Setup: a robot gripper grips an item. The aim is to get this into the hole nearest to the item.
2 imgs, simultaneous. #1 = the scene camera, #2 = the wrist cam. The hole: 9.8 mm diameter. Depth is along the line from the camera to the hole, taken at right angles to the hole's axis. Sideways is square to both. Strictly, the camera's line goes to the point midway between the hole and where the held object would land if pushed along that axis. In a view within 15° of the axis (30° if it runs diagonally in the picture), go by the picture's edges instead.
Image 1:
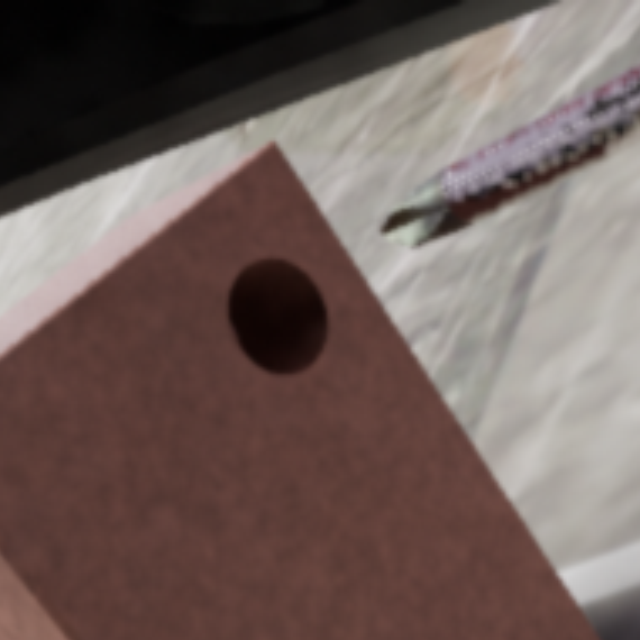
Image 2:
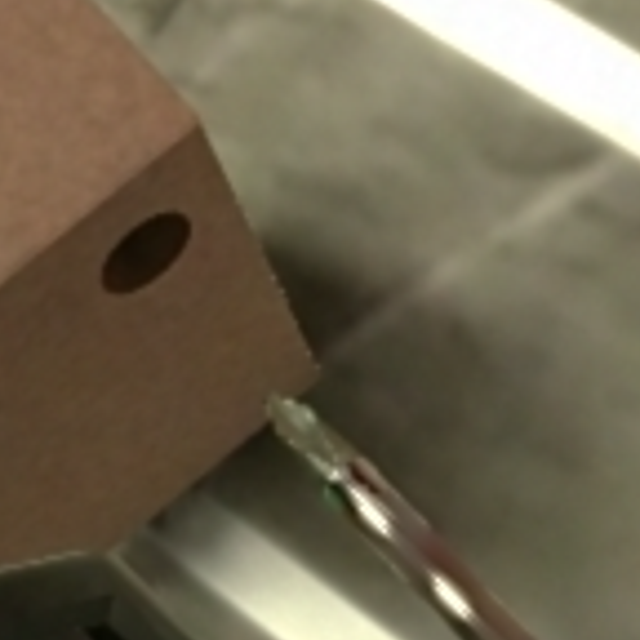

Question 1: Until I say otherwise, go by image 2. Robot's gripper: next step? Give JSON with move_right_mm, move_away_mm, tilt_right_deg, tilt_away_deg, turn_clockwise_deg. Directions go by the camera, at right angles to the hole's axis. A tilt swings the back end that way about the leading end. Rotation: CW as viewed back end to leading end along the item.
{"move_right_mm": 0.2, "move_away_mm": 3.1, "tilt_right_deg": -2, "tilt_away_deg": 2, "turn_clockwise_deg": 0}
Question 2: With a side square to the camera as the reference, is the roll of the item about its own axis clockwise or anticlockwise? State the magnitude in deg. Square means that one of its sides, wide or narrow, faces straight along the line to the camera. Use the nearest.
Unclear from this view: probably between 17 degrees clockwise and 22 degrees anticlockwise. I'd look again from closer, or from another side.
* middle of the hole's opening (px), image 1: (279, 316)
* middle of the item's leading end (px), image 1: (386, 232)
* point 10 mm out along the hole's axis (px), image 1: (346, 290)
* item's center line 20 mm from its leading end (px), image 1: (562, 143)
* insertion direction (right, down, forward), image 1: [-0.60, 0.05, 0.80]
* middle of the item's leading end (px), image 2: (268, 397)
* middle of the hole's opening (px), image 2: (146, 253)
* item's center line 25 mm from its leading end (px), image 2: (469, 609)
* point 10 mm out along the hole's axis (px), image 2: (215, 333)
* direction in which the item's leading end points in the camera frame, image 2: [-0.66, -0.70, 0.27]
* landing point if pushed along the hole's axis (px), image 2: (132, 242)
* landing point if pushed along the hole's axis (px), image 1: (254, 288)
